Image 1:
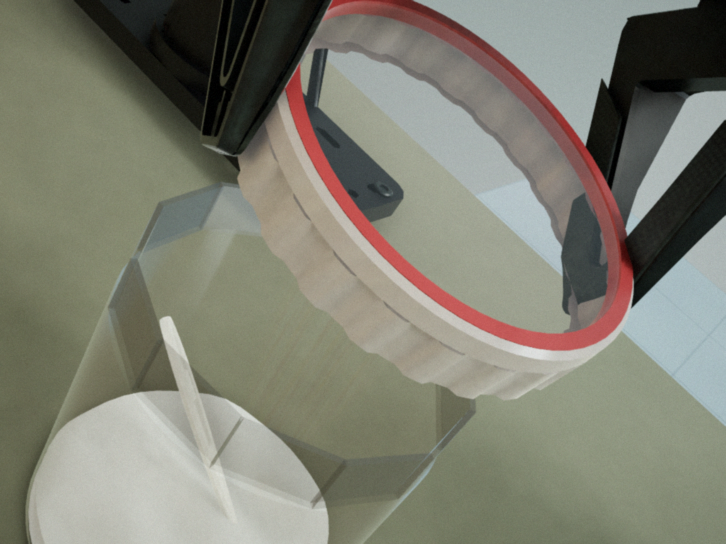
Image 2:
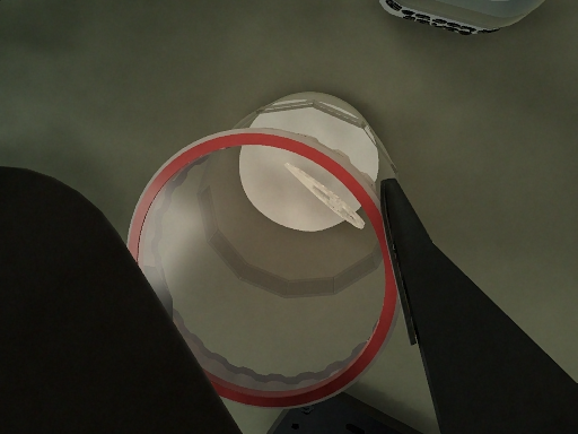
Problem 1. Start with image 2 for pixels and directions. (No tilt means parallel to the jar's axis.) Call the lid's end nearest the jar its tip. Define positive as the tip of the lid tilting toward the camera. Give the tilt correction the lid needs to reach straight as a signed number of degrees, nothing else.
7

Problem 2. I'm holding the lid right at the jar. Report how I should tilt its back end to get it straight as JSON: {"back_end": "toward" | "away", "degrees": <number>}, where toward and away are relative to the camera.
{"back_end": "away", "degrees": 7}

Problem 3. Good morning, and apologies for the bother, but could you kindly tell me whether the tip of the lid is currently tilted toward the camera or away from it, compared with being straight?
Away

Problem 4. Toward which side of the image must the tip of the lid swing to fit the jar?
Left

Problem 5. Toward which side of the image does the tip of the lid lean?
Right

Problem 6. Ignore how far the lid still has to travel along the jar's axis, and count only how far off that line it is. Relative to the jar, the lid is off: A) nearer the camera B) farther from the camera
B

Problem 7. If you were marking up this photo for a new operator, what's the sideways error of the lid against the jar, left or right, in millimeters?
Left, 4.6 mm
